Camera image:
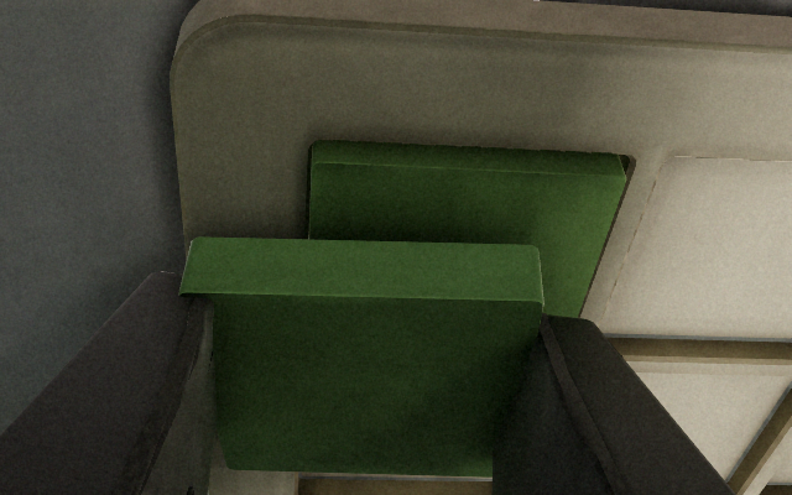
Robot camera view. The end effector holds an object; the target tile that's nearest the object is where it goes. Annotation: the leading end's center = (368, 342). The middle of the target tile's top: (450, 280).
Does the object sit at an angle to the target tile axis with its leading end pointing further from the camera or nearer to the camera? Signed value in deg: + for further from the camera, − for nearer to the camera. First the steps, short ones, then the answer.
Leading end at (368, 342)
10 mm back along its center line: (361, 451)
If it were straight, that would be at (370, 447)
The difference has a component of 4.0 px further from the camera
At about 7.5 px/mm, that's 4.0 / 7.5 = 0.5 mm
Its tail end leans asin(0.5 / 10) = 3° that way, so its leading end points nearer to the camera
Answer: -3

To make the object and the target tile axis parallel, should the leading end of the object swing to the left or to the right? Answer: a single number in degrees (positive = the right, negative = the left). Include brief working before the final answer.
Leading end at (368, 342)
10 mm back along its center line: (361, 451)
If it were straight, that would be at (370, 447)
The difference has a component of 9.7 px to the left
At about 13.43 px/mm, that's 9.7 / 13.43 = 0.7 mm
Its tail end leans asin(0.7 / 10) = 4° that way, so its leading end points to the right
Answer: -4

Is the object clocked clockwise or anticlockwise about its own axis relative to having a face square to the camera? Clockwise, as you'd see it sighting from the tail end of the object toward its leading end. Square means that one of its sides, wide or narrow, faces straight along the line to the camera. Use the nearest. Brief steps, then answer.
Across its leading end, its midline runs from (215, 338) to (521, 346)
Square to the camera, that would run from (214, 333) to (519, 351)
So it's rolled about 3° anticlockwise
Answer: Anticlockwise

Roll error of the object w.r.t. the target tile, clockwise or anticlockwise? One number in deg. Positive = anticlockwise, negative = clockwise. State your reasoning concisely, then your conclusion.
Across its leading end, its midline runs from (215, 338) to (521, 346)
Matched to the target tile, that would run from (214, 329) to (518, 354)
So it's rolled about 5° anticlockwise
Answer: +5
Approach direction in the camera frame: [-0.04, -0.70, 0.71]
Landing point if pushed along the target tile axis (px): (366, 283)
